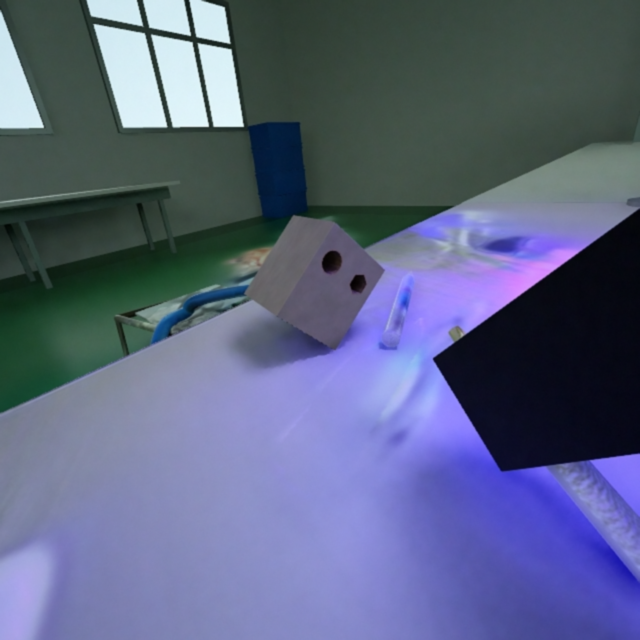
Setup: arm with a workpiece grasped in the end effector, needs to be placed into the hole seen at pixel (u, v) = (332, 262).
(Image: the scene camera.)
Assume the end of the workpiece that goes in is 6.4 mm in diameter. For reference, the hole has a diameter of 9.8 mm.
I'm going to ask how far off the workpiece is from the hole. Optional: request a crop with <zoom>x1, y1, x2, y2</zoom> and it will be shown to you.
<zoom>290, 160, 550, 420</zoom>
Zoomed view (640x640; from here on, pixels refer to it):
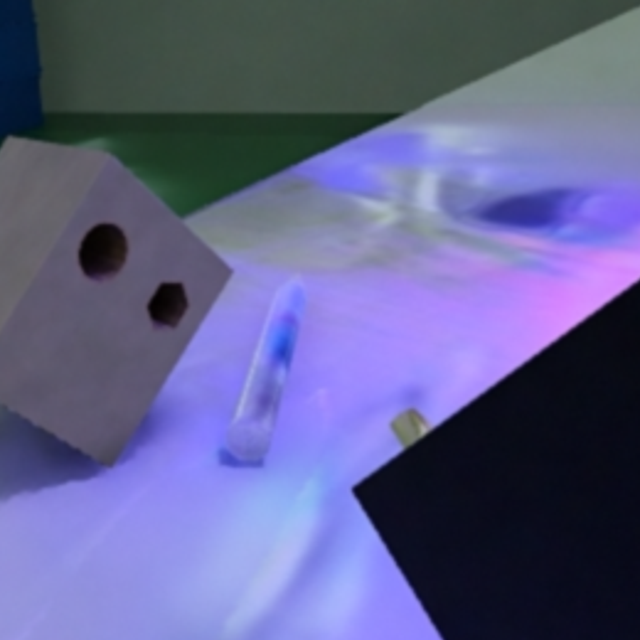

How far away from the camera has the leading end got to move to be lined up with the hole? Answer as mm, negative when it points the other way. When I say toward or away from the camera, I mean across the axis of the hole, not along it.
2.0

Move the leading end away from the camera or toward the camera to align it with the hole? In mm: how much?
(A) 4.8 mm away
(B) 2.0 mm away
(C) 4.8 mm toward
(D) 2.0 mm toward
B

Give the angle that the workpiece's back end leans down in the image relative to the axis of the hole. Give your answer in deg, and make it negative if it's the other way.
29

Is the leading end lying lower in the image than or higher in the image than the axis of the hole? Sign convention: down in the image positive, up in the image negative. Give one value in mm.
6.7

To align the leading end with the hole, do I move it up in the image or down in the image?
Up

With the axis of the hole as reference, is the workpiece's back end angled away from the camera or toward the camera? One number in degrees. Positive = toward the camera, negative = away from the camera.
-16

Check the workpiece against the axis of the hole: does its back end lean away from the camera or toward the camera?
Away
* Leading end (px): (398, 413)
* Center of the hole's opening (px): (103, 252)
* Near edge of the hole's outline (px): (80, 243)
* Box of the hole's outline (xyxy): [79, 223, 127, 281]
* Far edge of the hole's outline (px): (125, 260)
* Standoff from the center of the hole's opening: 64.5 mm
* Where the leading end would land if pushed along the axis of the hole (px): (80, 287)
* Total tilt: 33 degrees
